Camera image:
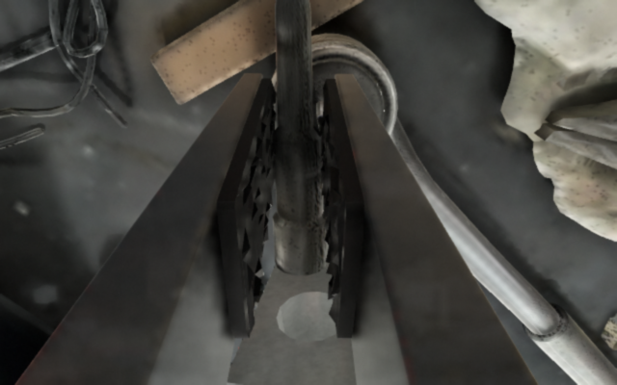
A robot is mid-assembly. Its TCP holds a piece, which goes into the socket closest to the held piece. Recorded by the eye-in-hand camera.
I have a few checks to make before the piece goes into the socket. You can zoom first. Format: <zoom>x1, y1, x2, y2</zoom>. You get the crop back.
<zoom>110, 25, 470, 385</zoom>
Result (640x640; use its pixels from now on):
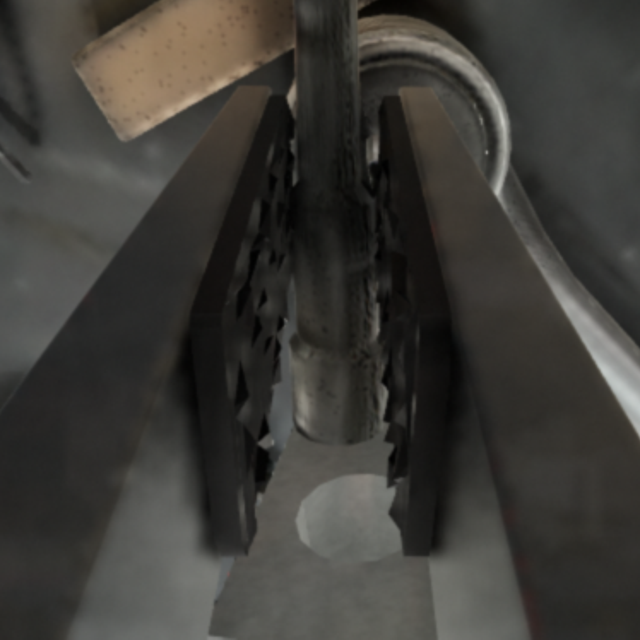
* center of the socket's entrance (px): (359, 514)
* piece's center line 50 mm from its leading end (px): (328, 66)
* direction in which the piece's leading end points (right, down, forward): [0.02, 0.89, 0.46]
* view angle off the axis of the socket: 46°
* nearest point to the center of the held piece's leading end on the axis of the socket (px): (350, 440)
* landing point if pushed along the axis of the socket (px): (348, 492)
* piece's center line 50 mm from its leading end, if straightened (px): (296, 67)
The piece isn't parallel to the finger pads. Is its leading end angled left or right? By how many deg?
right, 1°
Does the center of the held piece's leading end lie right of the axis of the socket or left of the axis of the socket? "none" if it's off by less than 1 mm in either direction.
left
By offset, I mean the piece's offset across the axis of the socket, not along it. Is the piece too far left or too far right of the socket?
left
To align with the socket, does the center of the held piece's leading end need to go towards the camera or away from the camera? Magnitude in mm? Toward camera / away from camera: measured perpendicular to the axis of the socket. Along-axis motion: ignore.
towards, 5.2 mm
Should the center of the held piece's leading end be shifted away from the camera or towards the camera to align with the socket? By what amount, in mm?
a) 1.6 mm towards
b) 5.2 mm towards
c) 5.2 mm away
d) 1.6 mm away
b
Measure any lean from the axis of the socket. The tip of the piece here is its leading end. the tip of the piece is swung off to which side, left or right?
left
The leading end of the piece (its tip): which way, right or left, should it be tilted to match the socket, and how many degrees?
Right, 4°
